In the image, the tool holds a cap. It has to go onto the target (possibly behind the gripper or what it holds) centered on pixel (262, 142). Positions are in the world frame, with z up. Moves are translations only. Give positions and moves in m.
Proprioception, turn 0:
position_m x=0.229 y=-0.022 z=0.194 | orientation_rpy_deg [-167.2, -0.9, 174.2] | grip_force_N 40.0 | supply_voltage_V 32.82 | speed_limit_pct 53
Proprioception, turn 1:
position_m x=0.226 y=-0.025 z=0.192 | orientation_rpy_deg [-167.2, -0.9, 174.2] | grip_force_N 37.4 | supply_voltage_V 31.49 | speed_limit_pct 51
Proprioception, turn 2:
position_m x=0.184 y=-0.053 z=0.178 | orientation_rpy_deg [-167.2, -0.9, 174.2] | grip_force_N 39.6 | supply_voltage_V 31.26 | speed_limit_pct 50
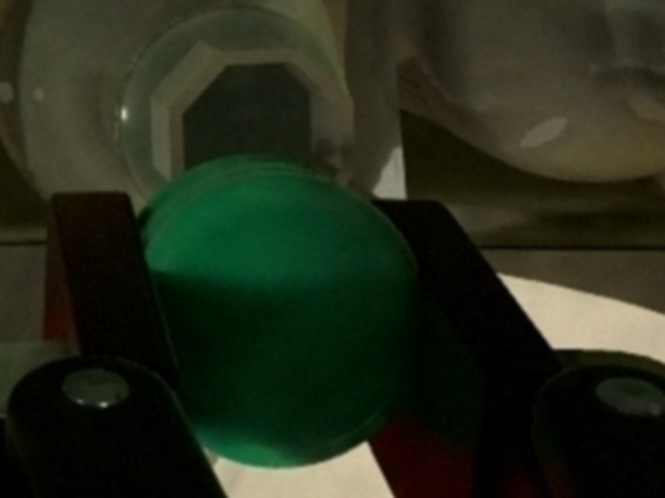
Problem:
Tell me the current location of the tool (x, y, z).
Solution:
x=0.184 y=-0.053 z=0.178

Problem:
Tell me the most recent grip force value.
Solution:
39.6 N

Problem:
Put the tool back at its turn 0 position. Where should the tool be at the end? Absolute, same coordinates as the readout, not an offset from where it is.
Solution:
x=0.229 y=-0.022 z=0.194
